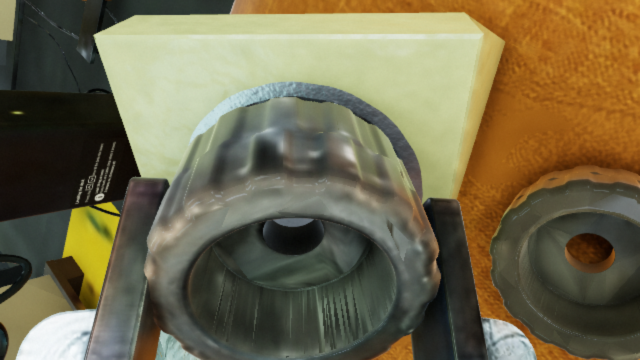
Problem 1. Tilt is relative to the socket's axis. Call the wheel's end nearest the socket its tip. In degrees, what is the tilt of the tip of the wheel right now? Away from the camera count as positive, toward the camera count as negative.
+3°
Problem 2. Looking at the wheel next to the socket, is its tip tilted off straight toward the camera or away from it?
Its tip is tilted off away from the camera.
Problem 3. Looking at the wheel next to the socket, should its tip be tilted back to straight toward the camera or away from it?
Its tip should be tilted back toward the camera.
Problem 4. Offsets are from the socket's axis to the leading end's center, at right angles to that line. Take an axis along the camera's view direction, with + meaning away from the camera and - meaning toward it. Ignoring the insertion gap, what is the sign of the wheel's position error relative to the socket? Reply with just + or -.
-
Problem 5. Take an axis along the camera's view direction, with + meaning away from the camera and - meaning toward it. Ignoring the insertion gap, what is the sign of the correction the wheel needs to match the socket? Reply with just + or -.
+
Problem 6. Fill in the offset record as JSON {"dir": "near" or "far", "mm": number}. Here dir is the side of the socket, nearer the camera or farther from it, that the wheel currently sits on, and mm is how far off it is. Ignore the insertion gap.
{"dir": "near", "mm": 8.3}
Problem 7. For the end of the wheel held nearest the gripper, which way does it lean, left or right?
right
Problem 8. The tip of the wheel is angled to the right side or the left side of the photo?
It is angled to the left side.
